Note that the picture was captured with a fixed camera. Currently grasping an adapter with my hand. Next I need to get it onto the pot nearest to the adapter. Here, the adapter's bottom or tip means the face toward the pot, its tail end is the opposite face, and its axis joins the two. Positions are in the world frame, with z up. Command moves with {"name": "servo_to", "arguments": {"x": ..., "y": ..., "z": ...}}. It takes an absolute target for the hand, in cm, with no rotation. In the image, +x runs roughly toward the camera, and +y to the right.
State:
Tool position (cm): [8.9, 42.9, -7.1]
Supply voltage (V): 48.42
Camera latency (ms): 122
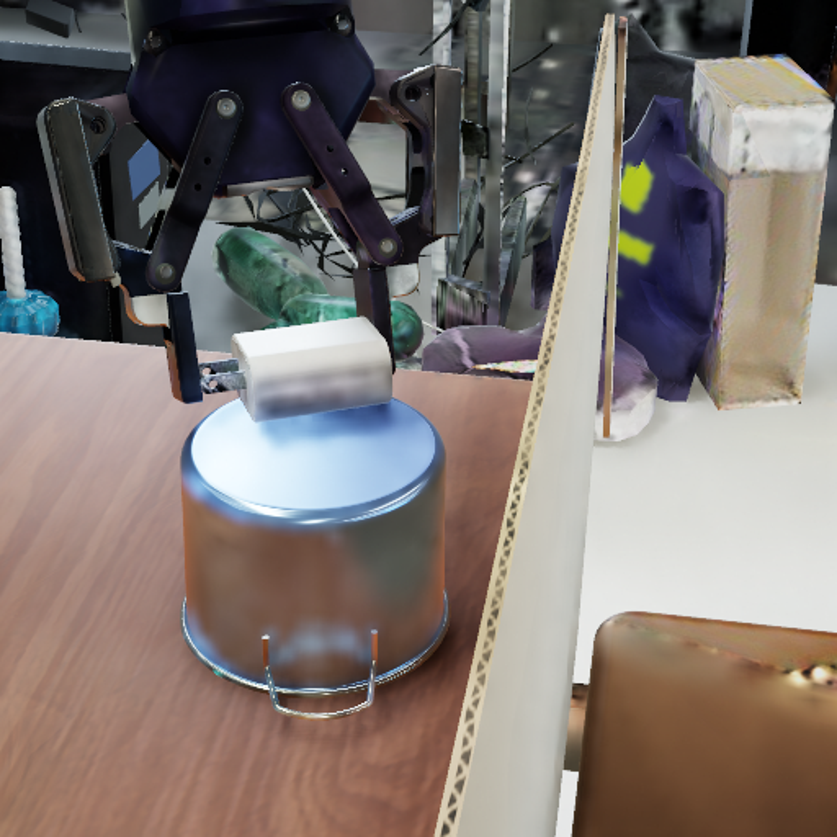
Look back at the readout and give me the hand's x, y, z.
[8.9, 42.9, -7.1]
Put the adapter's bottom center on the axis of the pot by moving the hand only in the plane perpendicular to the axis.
{"name": "servo_to", "arguments": {"x": 10.8, "y": 43.2, "z": -7.1}}
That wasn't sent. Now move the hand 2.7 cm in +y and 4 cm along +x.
{"name": "servo_to", "arguments": {"x": 12.9, "y": 45.6, "z": -7.1}}
